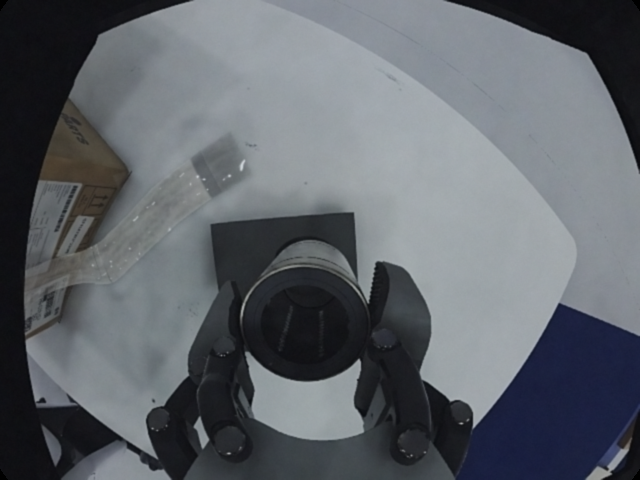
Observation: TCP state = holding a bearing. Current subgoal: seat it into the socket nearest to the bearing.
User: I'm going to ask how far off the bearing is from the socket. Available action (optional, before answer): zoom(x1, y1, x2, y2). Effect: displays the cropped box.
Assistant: zoom(210, 190, 380, 360)
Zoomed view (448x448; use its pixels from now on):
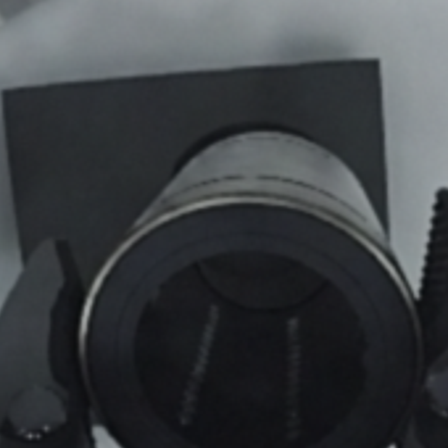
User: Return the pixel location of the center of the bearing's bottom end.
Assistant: (265, 239)
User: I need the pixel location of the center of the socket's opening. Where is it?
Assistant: (255, 219)
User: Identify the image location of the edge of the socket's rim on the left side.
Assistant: (157, 219)
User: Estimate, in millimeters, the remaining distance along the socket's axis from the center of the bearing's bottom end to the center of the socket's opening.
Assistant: Unclear from nearly end-on: probably 29 to 50 mm. A look from the side would help.
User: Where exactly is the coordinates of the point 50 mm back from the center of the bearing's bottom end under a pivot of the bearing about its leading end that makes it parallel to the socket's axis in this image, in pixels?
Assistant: (277, 312)
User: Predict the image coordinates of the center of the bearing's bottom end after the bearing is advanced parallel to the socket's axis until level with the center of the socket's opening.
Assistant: (261, 206)
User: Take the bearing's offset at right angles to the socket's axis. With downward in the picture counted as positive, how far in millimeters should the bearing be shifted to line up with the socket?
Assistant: +3.7 mm
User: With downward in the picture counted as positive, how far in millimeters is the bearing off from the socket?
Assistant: -3.7 mm
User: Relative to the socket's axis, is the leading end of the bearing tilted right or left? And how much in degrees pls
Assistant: Right, 4.2 degrees
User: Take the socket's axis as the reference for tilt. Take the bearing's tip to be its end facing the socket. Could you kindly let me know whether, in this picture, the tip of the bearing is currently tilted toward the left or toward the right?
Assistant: The tip is tilted toward the right.
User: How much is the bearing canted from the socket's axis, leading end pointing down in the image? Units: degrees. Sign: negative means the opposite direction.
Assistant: -0.8
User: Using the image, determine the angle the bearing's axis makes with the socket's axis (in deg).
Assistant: 4.3 degrees
